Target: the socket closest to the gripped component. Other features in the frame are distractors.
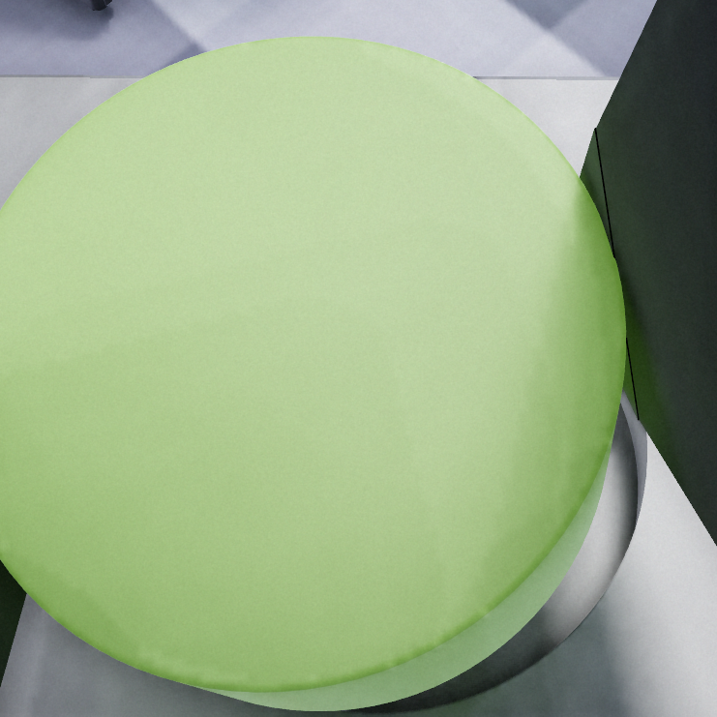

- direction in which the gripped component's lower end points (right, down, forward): [0.19, 0.43, 0.88]
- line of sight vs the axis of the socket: 21°
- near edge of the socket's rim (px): (483, 691)
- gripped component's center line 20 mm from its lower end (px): (273, 328)
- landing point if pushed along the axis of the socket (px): (347, 467)
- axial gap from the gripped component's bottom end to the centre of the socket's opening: 16.9 mm
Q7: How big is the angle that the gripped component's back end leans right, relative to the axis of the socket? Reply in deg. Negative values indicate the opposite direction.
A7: -2
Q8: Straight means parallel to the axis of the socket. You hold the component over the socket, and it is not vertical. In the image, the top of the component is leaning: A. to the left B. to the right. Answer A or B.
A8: A
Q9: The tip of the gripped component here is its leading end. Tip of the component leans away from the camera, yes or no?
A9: Yes
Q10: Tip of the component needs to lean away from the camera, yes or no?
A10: No
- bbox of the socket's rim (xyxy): [122, 204, 647, 712]
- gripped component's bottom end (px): (320, 407)
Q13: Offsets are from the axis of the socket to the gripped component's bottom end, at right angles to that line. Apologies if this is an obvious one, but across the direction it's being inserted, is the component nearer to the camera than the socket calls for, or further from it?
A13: nearer
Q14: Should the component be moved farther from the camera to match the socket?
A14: Yes
